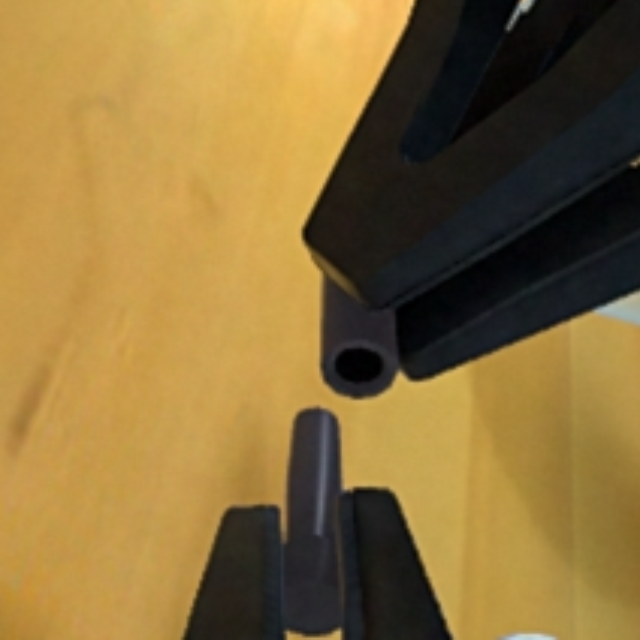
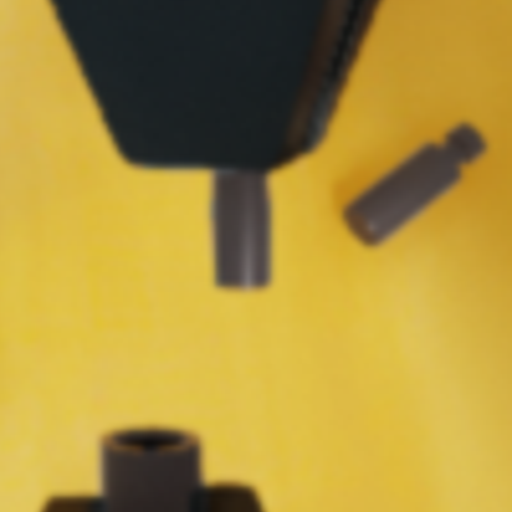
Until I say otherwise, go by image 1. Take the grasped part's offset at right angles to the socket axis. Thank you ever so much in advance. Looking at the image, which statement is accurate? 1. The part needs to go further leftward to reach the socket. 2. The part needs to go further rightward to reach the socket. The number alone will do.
2
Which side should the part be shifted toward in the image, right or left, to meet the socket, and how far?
Right, 4.3 mm
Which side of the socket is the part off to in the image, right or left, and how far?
Left, 4.3 mm
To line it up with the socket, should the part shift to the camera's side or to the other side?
the other side
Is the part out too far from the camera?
No
